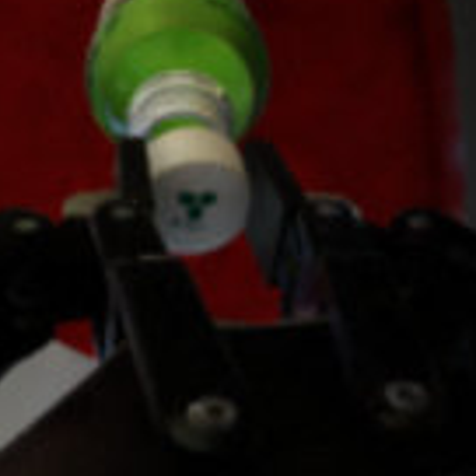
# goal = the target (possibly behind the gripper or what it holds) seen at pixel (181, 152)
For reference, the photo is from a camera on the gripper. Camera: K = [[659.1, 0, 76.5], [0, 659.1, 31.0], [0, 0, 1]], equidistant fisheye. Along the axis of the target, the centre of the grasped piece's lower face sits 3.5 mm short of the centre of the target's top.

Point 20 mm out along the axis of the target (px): x=183, y=188
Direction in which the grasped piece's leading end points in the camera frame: [0.02, -0.34, 0.94]
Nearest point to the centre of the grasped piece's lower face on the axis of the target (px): x=182, y=158
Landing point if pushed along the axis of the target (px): x=187, y=167
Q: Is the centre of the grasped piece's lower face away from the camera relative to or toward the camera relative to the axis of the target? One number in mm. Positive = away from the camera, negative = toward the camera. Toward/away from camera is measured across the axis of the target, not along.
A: 4.8
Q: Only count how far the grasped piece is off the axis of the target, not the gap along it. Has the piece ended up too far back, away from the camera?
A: Yes
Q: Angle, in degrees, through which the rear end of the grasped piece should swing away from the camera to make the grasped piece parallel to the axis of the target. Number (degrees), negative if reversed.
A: -4
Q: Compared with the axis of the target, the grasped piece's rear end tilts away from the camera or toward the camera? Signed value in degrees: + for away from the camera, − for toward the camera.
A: 4
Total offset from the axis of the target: 5.0 mm
